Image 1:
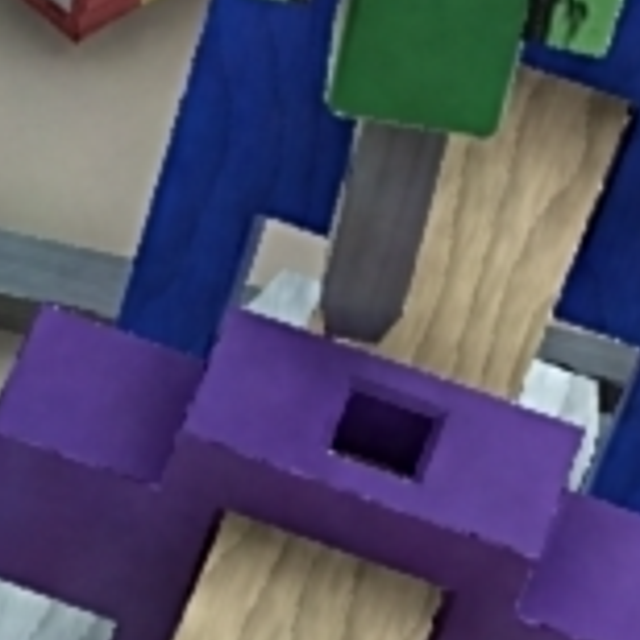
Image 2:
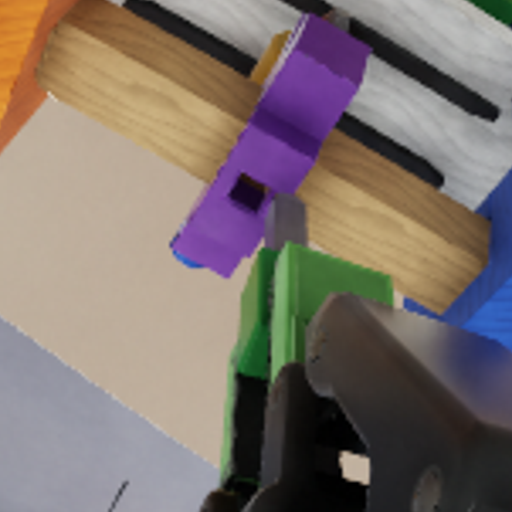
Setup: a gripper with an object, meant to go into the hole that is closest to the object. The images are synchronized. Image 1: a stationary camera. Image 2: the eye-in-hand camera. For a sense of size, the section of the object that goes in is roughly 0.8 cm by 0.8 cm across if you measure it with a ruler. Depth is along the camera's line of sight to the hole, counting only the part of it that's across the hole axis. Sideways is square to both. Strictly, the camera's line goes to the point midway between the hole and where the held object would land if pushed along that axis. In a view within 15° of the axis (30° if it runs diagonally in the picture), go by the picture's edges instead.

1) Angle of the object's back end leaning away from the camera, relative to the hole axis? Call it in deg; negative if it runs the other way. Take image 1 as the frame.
11

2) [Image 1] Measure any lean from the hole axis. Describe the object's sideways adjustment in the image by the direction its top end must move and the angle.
Right, 5°

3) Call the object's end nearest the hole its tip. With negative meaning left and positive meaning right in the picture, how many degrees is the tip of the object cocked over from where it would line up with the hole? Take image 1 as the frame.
5°

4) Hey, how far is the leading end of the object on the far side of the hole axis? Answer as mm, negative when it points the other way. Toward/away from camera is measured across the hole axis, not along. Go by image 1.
8.0

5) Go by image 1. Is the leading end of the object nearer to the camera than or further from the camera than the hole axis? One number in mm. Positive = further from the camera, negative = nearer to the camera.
8.0

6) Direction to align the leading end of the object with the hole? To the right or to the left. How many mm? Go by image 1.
right, 6.0 mm

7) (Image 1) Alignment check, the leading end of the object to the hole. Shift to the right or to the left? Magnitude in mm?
right, 6.0 mm

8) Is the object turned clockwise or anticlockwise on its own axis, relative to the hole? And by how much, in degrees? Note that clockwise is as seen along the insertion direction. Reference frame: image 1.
anticlockwise, 11°
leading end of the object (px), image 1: [353, 327]
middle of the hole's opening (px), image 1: [383, 428]
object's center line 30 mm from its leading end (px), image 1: [417, 69]
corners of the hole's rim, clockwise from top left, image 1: [350, 378], [443, 411], [416, 478], [322, 445]
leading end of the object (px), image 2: [285, 201]
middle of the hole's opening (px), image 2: [248, 194]
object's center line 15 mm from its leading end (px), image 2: [285, 240]
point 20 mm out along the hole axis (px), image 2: [228, 244]
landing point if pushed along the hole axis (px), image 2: [288, 193]
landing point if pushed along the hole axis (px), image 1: [344, 351]
